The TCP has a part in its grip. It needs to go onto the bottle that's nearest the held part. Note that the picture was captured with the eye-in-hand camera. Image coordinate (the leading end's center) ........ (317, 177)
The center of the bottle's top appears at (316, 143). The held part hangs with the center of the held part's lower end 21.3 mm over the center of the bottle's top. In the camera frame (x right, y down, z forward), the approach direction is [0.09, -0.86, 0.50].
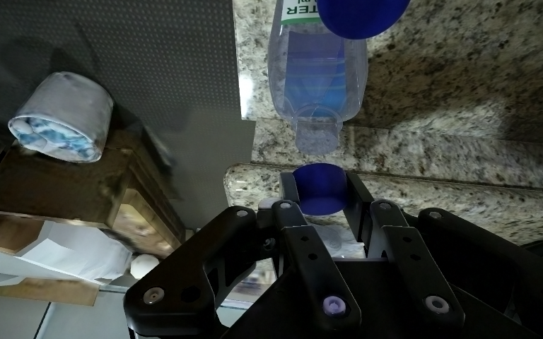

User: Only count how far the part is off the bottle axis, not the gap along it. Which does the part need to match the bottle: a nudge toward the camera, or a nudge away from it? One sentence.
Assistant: It needs a nudge toward the camera.

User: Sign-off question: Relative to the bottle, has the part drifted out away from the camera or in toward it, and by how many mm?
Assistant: Out away from the camera, 2.4 mm

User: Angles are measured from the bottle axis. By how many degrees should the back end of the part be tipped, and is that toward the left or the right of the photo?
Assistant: 5.2°, toward the left.
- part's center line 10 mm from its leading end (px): (319, 192)
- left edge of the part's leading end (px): (290, 178)
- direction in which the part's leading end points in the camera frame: [0.00, -0.85, 0.52]
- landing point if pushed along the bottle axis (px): (317, 146)
